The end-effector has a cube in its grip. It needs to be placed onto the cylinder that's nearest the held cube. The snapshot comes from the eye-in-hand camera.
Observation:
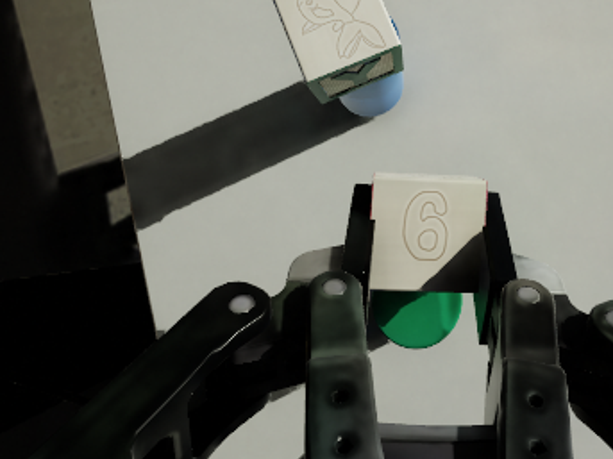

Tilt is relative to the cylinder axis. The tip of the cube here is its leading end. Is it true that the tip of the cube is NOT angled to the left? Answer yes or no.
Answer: no
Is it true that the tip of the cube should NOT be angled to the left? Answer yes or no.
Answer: yes
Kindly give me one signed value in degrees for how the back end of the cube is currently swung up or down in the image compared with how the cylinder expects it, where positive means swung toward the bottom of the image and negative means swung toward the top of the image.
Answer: +7.8°
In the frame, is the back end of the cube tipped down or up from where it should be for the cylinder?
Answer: down
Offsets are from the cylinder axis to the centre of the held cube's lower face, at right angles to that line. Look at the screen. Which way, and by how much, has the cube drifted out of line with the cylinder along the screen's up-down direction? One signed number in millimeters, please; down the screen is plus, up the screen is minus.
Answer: -23.7 mm
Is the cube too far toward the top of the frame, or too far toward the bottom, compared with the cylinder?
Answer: Too far toward the top
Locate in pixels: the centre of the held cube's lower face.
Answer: (420, 221)
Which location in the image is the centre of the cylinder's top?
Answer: (416, 299)
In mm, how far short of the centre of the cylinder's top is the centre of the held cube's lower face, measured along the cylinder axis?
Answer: Hard to tell from nearly end-on: about 3 to 24 mm. A look from the side would settle it.
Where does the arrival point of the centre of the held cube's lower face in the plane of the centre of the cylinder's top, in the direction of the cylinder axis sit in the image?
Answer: (420, 222)
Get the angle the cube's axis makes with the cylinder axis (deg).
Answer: 8.5
